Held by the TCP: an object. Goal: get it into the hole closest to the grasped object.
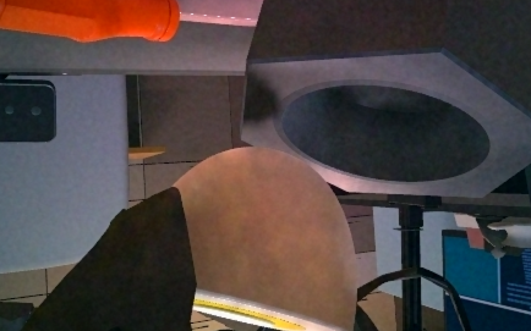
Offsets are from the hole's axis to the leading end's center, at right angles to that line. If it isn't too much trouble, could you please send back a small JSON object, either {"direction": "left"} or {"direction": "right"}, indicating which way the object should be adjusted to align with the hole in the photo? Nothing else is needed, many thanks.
{"direction": "right"}
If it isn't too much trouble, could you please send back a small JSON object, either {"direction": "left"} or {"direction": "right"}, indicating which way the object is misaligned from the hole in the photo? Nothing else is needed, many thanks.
{"direction": "left"}
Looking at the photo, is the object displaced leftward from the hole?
Yes
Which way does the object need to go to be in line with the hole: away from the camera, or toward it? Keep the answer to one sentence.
It needs to go away from the camera.
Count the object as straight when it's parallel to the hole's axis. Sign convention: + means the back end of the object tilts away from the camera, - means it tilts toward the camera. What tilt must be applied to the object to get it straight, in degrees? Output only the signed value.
-3
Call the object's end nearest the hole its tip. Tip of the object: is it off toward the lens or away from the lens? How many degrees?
Toward the lens, 3°
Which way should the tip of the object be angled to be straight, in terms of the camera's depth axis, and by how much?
Away from the camera, 3°
